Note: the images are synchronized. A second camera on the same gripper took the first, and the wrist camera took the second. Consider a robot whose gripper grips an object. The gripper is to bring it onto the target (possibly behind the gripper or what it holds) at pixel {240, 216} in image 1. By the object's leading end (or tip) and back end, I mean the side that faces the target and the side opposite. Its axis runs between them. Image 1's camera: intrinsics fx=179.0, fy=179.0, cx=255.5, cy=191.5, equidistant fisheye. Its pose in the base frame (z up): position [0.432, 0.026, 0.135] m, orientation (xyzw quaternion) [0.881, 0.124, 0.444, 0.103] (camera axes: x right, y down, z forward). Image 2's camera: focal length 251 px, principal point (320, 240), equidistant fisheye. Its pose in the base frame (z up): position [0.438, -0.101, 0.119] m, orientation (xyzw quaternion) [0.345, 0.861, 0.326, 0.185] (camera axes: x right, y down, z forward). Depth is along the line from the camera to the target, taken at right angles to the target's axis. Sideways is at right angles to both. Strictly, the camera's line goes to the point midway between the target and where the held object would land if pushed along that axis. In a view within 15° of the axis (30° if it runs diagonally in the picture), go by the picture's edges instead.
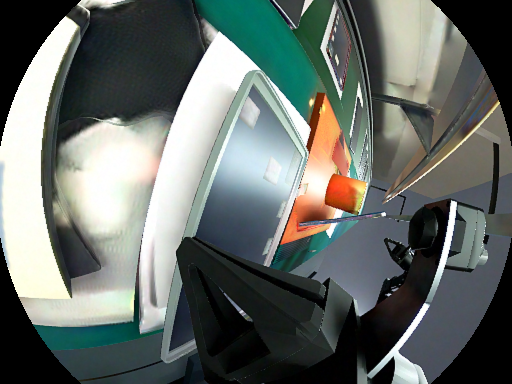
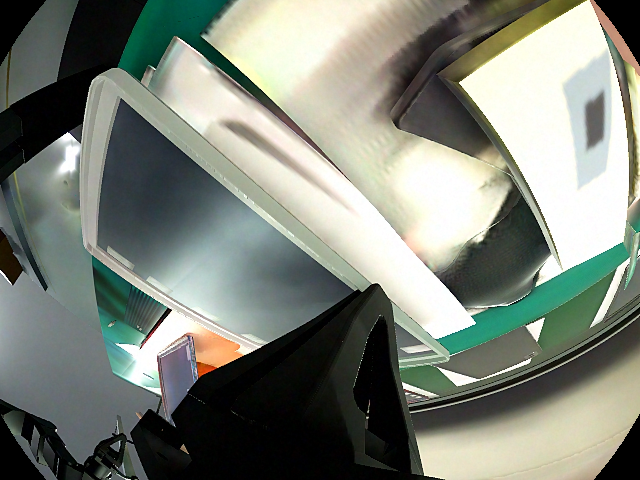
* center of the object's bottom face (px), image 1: (245, 242)
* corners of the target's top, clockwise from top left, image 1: (216, 29), (311, 129), (254, 291), (140, 335)
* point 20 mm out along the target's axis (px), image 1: (254, 223)
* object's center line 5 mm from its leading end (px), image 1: (249, 244)
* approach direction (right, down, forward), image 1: [-0.76, -0.29, 0.58]
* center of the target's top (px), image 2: (280, 299)
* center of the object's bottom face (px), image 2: (259, 309)
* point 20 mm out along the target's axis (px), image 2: (275, 322)
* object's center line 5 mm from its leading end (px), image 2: (257, 316)
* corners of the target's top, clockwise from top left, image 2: (169, 32), (478, 322), (321, 370), (104, 253)
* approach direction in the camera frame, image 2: [0.09, -0.69, 0.72]
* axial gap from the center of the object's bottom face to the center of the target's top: 22.4 mm
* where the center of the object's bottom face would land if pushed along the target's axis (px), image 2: (267, 282)
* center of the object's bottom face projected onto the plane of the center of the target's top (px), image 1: (229, 232)
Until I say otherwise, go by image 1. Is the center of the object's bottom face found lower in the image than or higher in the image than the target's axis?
lower
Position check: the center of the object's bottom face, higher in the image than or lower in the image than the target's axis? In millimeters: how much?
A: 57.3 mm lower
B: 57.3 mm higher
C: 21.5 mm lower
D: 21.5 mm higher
C
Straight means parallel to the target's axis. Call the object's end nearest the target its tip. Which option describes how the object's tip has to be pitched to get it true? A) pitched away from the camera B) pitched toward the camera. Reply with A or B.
A
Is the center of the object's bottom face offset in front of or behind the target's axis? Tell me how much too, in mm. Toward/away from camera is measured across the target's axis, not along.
2.2 mm in front
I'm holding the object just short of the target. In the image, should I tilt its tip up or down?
Up
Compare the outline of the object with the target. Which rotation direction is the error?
Clockwise
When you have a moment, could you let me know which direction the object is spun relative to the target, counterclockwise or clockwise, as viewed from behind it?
Clockwise
